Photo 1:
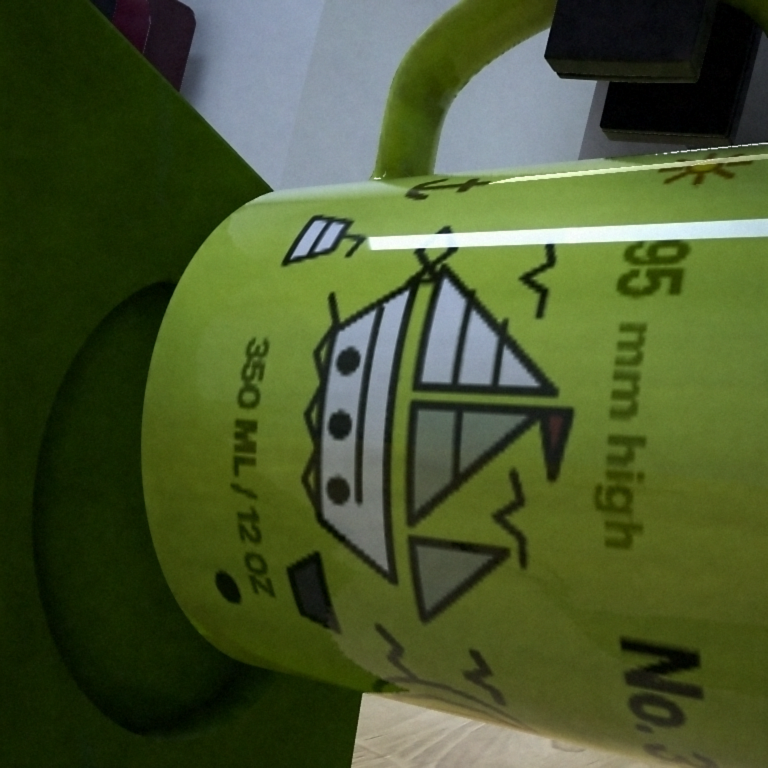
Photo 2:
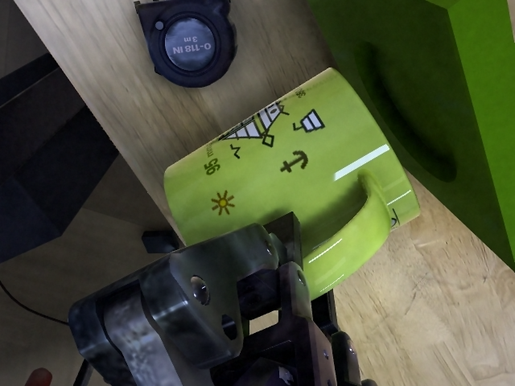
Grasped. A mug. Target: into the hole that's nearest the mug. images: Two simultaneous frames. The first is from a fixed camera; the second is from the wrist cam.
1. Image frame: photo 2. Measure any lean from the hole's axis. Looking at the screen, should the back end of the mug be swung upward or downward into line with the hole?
downward
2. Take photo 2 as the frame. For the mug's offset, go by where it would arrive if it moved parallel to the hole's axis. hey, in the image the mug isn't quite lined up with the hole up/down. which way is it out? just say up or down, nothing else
down
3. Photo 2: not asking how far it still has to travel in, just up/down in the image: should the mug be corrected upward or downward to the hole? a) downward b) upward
b
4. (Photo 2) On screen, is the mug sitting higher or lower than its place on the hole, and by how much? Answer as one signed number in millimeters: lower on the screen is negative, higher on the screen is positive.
-3.9 mm
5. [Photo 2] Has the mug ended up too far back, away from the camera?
No
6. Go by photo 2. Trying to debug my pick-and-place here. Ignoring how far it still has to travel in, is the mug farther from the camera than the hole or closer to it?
Closer
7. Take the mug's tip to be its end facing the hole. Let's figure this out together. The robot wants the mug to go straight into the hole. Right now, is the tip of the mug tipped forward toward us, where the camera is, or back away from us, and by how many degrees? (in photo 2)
Forward toward us, 4 degrees.
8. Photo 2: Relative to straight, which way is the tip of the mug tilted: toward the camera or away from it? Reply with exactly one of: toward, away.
toward
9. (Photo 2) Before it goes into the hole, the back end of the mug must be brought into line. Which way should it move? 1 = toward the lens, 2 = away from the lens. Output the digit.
1
